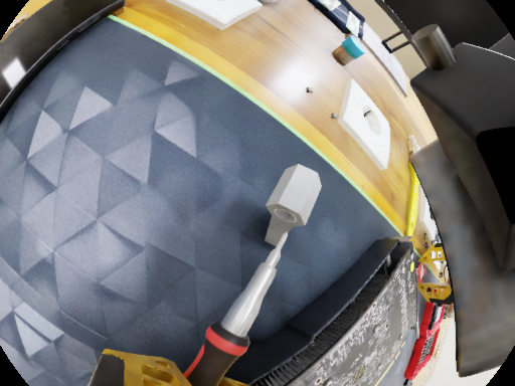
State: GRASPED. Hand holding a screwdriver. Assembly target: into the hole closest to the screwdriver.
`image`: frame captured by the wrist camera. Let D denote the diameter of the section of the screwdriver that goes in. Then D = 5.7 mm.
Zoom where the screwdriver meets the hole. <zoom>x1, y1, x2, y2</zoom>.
<zoom>230, 210, 340, 320</zoom>
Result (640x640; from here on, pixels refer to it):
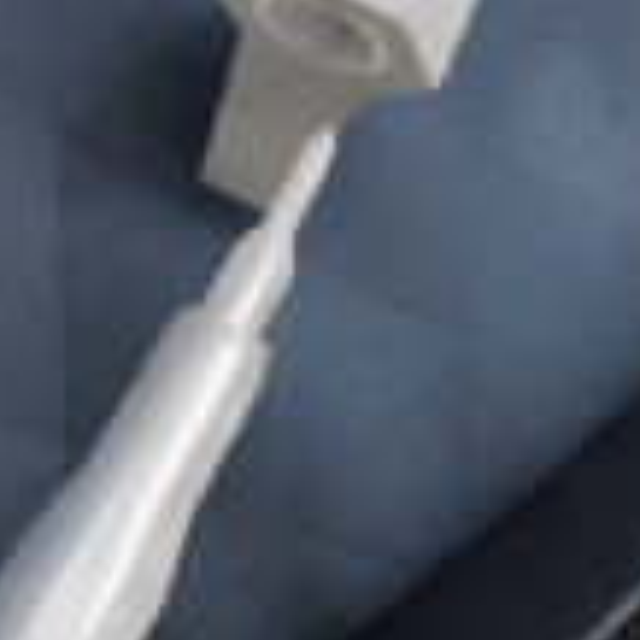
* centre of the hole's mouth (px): (320, 33)
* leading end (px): (332, 123)
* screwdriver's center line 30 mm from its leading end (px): (112, 535)
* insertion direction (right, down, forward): [0.46, -0.78, 0.41]
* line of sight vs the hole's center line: 68°
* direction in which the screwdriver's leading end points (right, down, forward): [0.47, -0.78, 0.41]
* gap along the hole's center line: 4 mm
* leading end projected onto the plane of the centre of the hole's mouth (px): (354, 78)
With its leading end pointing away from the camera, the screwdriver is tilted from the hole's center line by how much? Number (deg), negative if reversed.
0
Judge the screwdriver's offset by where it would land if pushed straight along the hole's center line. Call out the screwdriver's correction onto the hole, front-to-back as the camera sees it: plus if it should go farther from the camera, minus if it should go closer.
-5 mm
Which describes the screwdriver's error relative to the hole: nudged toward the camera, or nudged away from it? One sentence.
It's nudged away from the camera.
